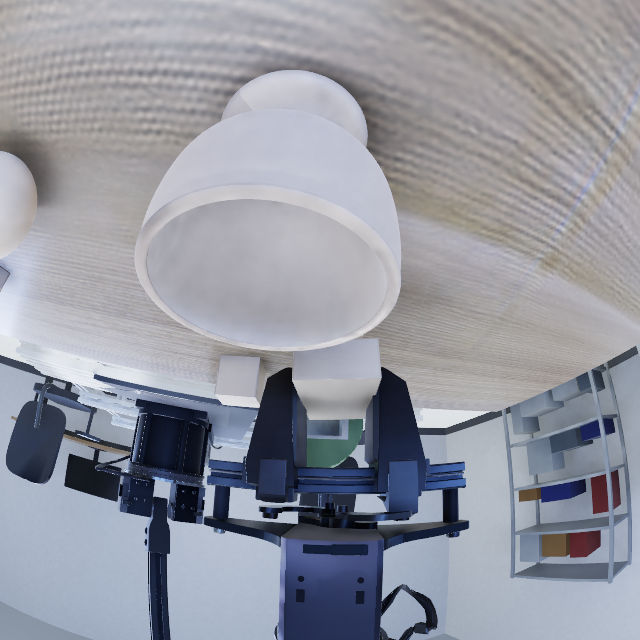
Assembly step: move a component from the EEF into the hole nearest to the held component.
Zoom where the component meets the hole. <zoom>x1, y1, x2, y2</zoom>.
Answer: <zoom>280, 360, 420, 500</zoom>
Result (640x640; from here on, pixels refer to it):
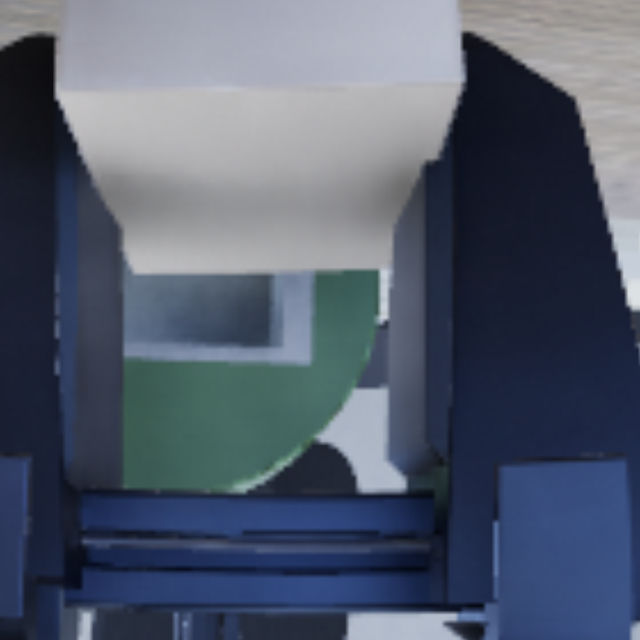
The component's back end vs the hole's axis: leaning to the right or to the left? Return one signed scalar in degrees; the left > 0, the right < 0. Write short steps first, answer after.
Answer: Leading end at (266, 207)
50 mm back along its center line: (257, 44)
If it were straight, that would be at (314, 45)
The difference has a component of 57.0 px to the left
At about 12.62 px/mm, that's 57.0 / 12.62 = 4.5 mm
Its back end leans asin(4.5 / 50) = 5° that way, so its leading end points to the right
So: 5
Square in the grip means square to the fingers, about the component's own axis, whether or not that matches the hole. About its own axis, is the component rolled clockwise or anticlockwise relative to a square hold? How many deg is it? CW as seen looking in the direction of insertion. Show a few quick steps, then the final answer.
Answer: Across its leading end, its midline runs from (133, 209) to (400, 203)
Square in the fingers, that would run from (133, 206) to (400, 206)
So it's rolled about 1° anticlockwise
So: 1° anticlockwise
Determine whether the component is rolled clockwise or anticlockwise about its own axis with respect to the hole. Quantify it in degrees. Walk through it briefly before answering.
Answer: Across its leading end, its midline runs from (133, 209) to (400, 203)
Matched to the hole, that would run from (133, 205) to (400, 207)
So it's rolled about 2° anticlockwise
So: 2° anticlockwise
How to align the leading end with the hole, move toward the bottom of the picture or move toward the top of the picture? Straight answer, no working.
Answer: down
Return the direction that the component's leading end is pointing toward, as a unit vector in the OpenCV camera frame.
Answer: [0.07, 0.50, 0.86]
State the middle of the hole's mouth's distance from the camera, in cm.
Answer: 19.2 cm
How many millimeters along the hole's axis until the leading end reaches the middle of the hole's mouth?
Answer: Unclear from nearly end-on: roughly 19 to 40 mm. A side view would help.
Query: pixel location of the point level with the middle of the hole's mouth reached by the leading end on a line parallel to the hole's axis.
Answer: (249, 264)
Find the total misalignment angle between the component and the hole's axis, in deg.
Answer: 5
